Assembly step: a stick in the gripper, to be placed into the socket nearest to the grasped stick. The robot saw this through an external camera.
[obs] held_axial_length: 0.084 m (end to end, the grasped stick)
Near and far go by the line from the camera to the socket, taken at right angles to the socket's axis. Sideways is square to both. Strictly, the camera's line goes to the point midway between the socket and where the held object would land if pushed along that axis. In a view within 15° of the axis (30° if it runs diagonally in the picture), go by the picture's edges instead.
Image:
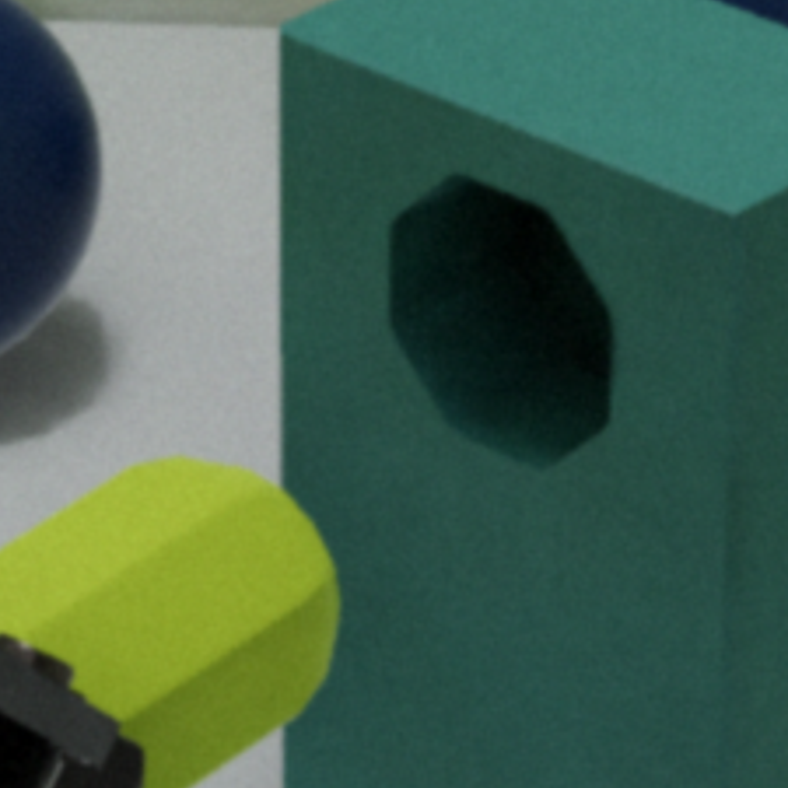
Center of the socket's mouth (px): x=499, y=322
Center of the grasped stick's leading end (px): x=258, y=563
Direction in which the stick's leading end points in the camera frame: [0.64, -0.37, 0.68]
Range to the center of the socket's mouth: 48.3 cm
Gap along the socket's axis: 28 mm
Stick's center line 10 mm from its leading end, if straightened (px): x=148, y=621
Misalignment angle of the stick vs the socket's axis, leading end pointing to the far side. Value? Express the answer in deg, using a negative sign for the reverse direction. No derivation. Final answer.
1.8
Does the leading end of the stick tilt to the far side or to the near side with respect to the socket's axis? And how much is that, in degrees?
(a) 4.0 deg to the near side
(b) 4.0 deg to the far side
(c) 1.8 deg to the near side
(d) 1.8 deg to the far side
d
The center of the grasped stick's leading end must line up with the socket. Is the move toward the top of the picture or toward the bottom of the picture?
Up
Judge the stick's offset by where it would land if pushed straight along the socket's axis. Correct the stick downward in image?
No
